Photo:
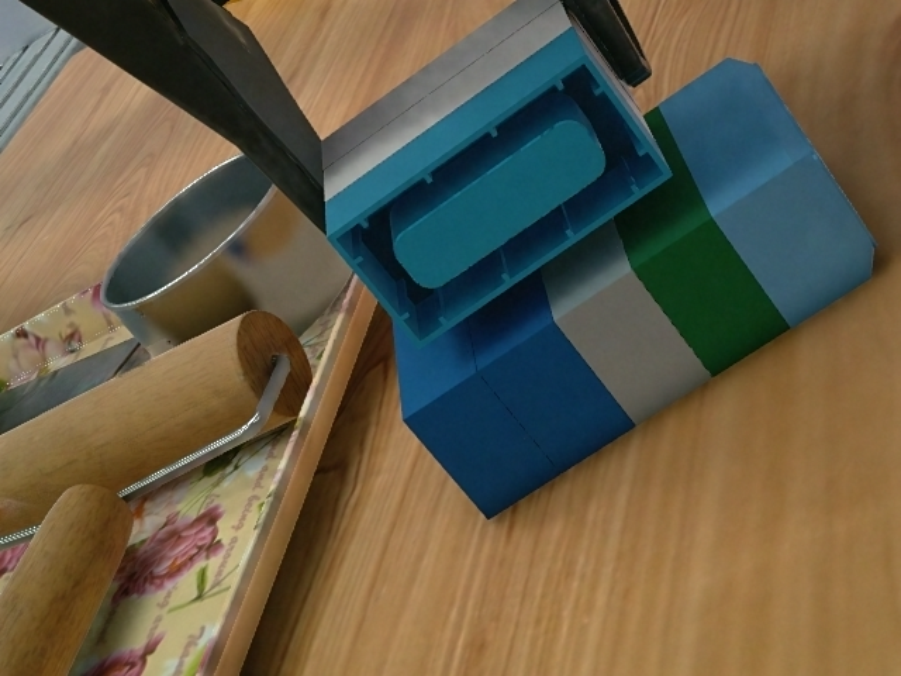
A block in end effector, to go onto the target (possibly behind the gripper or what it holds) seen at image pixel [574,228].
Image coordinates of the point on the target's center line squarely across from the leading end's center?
(553, 200)

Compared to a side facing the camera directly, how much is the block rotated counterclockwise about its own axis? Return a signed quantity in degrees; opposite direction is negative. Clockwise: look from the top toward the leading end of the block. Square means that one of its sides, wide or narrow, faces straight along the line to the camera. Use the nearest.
-8

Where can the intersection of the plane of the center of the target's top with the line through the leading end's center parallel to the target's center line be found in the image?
(548, 237)

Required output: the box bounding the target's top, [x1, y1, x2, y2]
[387, 51, 801, 421]

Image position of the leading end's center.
(527, 210)

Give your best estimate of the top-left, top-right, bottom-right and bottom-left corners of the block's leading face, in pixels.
(402, 239), (626, 82), (674, 175), (418, 350)

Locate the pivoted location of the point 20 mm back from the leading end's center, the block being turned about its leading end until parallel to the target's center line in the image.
(475, 141)

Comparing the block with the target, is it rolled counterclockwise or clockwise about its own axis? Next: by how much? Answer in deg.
Counterclockwise, 1°

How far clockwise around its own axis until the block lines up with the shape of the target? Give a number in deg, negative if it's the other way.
1

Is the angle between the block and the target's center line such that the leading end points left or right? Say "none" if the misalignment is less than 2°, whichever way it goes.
none

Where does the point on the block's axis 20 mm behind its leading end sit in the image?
(474, 141)

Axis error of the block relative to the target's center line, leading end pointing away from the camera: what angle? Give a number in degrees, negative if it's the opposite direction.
-1

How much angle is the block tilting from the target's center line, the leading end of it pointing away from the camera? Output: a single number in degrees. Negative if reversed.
-1

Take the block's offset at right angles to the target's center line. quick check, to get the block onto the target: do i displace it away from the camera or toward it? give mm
toward the camera, 4.4 mm

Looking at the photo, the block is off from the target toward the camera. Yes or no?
No
